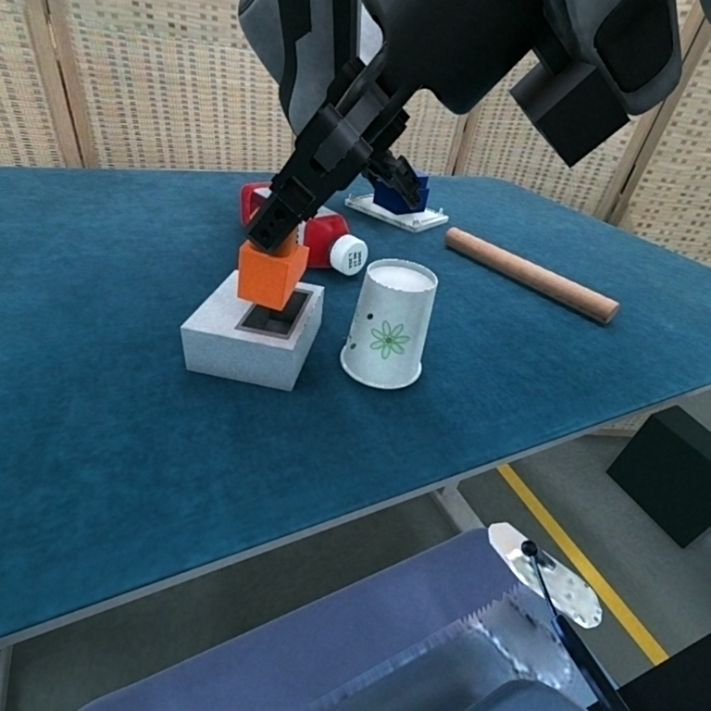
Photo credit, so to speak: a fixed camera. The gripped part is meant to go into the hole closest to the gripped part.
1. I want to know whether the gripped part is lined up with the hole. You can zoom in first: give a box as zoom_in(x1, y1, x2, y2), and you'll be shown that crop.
zoom_in(190, 190, 380, 380)
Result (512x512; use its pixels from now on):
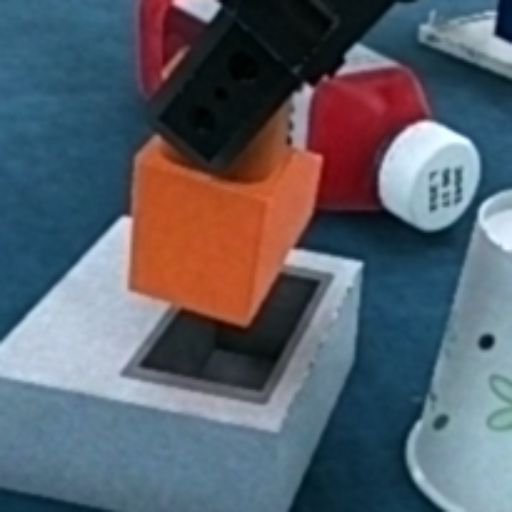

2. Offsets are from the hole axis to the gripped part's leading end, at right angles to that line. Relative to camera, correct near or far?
Far

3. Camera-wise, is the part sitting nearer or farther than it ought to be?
nearer

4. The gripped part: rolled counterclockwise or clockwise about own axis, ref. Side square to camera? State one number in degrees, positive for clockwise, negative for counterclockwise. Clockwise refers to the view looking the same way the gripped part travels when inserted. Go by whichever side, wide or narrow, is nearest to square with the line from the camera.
15

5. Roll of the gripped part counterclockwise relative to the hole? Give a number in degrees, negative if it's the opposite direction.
0

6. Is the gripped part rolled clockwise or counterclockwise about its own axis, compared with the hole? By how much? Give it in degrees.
0°

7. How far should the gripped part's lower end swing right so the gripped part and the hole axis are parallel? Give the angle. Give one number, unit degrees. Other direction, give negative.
6

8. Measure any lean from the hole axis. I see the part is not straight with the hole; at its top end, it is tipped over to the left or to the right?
It is tipped to the right.

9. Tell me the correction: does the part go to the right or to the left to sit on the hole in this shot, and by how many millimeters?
To the right, 3.1 millimeters

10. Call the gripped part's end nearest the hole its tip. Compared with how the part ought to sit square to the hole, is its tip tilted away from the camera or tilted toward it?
Away from the camera

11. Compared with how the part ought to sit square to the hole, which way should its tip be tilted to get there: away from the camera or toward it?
Toward it
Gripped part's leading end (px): [226, 248]
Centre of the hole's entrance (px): [236, 320]
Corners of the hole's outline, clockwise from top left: [215, 259], [322, 280], [261, 392], [136, 367]
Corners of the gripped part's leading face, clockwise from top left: [209, 180], [313, 212], [246, 328], [125, 290]
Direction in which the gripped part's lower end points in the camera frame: [-0.24, 0.72, 0.65]
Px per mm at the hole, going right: 3.4
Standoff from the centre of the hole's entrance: 27.9 mm
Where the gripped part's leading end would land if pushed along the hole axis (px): [225, 334]
